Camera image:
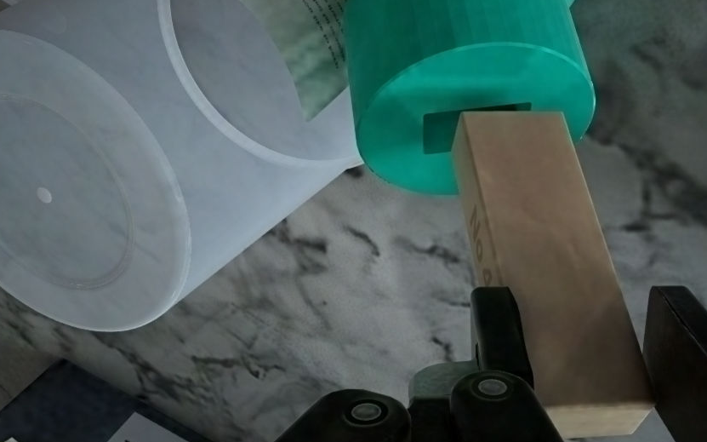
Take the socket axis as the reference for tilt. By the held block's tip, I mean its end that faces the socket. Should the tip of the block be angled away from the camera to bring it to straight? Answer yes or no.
no
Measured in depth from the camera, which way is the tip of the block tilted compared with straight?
Away from the camera
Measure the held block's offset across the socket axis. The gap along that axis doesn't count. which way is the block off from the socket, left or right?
right
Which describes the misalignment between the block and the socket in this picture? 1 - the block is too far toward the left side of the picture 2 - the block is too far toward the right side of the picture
2
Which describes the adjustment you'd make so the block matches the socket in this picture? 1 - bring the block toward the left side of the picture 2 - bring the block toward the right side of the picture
1
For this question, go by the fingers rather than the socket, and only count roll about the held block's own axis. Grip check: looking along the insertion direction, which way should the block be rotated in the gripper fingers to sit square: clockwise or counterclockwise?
Counterclockwise
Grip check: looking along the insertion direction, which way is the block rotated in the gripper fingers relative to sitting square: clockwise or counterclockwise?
Clockwise
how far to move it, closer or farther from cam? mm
farther, 13 mm
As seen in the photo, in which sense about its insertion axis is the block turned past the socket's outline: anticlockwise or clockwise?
clockwise
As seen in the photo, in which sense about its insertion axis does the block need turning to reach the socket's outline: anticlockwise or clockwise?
anticlockwise
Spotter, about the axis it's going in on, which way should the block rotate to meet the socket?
Counterclockwise
